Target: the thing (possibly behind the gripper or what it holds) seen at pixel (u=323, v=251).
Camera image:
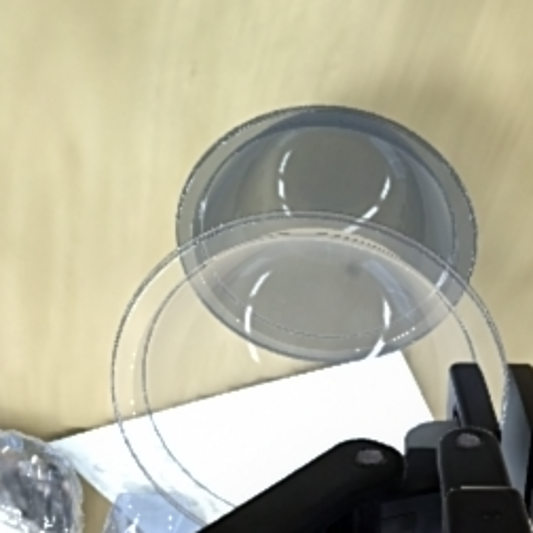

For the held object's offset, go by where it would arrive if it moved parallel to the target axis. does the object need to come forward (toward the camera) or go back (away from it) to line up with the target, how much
forward, 11.7 mm
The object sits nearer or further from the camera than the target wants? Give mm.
Further, 11.7 mm.
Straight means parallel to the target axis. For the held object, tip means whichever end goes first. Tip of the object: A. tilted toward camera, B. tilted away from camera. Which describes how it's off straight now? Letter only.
B
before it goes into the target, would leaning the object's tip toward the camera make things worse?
no
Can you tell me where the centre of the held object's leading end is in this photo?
[319, 318]
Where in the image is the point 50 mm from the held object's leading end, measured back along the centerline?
[306, 404]
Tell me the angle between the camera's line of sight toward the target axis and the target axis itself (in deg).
34°
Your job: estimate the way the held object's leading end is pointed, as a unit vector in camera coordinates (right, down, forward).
[0.03, -0.47, 0.88]
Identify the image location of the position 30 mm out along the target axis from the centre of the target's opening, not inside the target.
[315, 309]
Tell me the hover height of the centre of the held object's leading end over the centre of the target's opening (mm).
19.4 mm
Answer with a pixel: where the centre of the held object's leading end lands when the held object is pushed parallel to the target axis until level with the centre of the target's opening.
[324, 281]
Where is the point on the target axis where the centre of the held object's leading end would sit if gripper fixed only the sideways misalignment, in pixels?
[318, 287]
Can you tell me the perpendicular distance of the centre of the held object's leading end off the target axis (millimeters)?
11.8 mm
